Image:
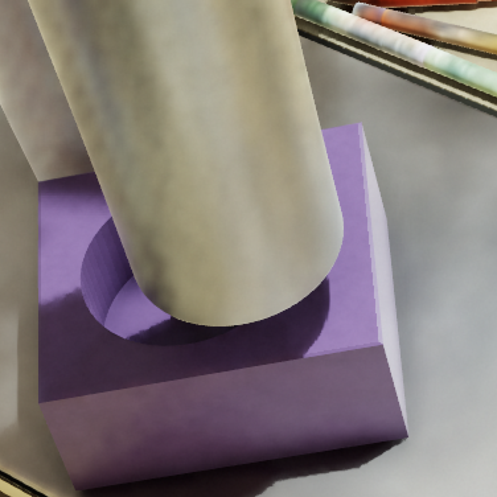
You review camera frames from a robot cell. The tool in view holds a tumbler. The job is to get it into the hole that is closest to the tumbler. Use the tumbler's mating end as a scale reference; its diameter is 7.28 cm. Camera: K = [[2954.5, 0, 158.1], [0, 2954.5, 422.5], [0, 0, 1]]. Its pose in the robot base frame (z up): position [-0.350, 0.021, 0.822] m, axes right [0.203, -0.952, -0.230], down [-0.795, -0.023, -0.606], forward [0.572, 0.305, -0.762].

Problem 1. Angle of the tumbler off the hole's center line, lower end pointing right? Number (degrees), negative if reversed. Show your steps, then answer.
Lower end at (238, 246)
50 mm back along its center line: (206, 144)
If it were straight, that would be at (205, 144)
The difference has a component of 1.1 px right
At about 3.12 px/mm, that's 1.1 / 3.12 = 0.4 mm
Its tail end leans asin(0.4 / 50) = 0° that way
Answer: 0
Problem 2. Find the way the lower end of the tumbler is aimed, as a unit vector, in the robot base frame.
[-0.01, 0.00, -1.00]
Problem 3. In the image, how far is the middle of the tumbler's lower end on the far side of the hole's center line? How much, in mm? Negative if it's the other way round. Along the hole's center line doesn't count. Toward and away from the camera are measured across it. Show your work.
Lower end at (238, 246), hole at (185, 261)
Gap along the axis ≈ 25.0 mm
Pushed straight in, it lands at (253, 294)
Its miss has a component of 53.1 px toward the camera
Scale that way ≈ 2.15 px/mm
Offset = 53.1 / 2.15 = 24.7 mm
Answer: -24.7
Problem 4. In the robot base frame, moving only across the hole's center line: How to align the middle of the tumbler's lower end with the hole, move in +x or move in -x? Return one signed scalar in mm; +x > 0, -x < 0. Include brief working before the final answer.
Move right ≈ -18.5 mm, along [0.42, -0.91, 0.00]
Move away from the camera ≈ 24.7 mm, along [0.91, 0.42, 0.00]
x: -18.5 × 0.42 + 24.7 × 0.91 = 14.7 mm
Answer: +14.7
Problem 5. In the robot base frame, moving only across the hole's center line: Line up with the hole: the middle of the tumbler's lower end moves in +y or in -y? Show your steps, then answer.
Move right ≈ -18.5 mm, along [0.42, -0.91, 0.00]
Move away from the camera ≈ 24.7 mm, along [0.91, 0.42, 0.00]
y: -18.5 × -0.91 + 24.7 × 0.42 = 27.2 mm
Answer: +y
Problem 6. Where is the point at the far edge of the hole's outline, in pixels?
(161, 187)
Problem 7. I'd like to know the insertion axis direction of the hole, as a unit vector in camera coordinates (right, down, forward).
[0.23, 0.61, 0.76]
